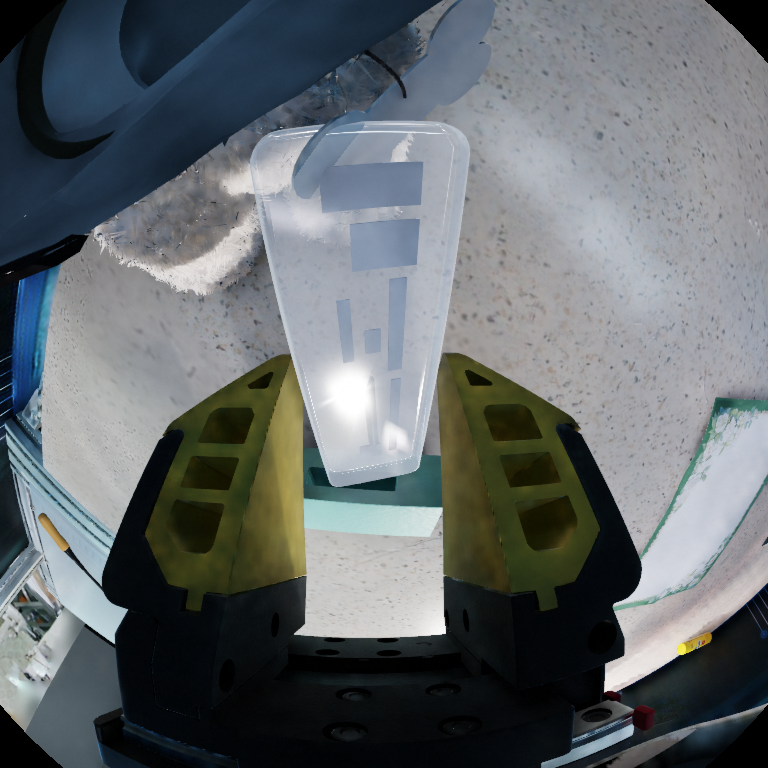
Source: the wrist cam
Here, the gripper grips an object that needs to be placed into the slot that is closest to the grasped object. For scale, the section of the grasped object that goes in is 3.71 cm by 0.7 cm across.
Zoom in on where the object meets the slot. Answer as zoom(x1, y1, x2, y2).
zoom(120, 130, 550, 560)
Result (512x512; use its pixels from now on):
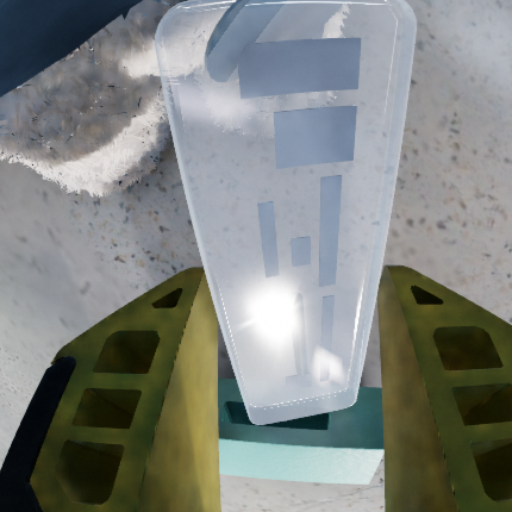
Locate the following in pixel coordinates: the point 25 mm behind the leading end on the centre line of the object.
(300, 374)
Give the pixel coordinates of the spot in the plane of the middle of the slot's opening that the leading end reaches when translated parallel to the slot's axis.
(302, 412)
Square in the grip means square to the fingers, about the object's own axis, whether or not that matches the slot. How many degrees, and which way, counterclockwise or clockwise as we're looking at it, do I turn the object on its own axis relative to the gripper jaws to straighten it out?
11 degrees clockwise
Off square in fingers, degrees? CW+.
-11°
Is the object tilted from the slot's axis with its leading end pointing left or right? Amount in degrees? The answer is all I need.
1° right
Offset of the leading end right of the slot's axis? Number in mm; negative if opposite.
9.7
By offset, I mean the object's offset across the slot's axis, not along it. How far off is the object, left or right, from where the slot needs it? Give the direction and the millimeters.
9.7 mm right
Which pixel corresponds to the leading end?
(302, 409)
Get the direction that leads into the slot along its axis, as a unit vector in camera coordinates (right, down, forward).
[-0.01, 0.65, 0.76]
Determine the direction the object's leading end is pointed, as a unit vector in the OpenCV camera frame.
[0.00, 0.64, 0.77]
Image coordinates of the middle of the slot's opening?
(275, 415)
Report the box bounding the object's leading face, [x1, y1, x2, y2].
[255, 392, 350, 426]
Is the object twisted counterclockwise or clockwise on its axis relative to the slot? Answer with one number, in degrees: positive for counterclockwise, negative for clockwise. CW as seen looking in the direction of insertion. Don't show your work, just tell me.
16
